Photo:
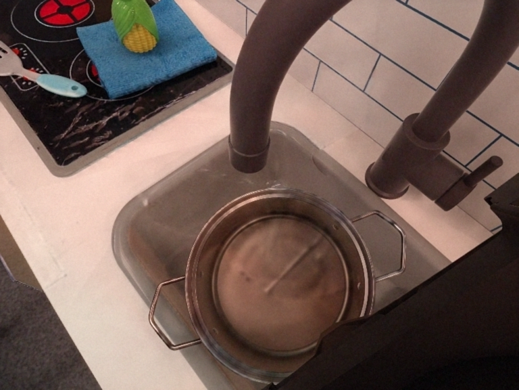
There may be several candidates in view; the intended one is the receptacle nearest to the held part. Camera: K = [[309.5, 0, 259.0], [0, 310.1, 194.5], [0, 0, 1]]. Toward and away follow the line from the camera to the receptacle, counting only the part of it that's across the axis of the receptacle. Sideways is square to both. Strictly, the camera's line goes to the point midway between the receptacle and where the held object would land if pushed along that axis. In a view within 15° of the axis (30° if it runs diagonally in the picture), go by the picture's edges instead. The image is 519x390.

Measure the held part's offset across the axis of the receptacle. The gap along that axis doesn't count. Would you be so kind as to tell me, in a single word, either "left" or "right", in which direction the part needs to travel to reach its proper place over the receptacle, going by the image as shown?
right
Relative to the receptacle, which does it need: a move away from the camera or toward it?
away
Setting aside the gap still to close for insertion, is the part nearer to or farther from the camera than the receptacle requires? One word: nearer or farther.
nearer
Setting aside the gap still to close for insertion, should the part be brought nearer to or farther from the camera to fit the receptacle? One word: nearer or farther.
farther
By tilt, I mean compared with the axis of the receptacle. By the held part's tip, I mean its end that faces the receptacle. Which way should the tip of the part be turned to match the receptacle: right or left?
Left
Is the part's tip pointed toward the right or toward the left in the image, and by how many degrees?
Toward the right, 3°
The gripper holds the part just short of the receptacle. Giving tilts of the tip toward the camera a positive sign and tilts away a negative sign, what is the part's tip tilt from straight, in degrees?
-13°
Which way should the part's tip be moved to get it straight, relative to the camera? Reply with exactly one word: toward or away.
toward
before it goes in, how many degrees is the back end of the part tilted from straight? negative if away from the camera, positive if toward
+13°
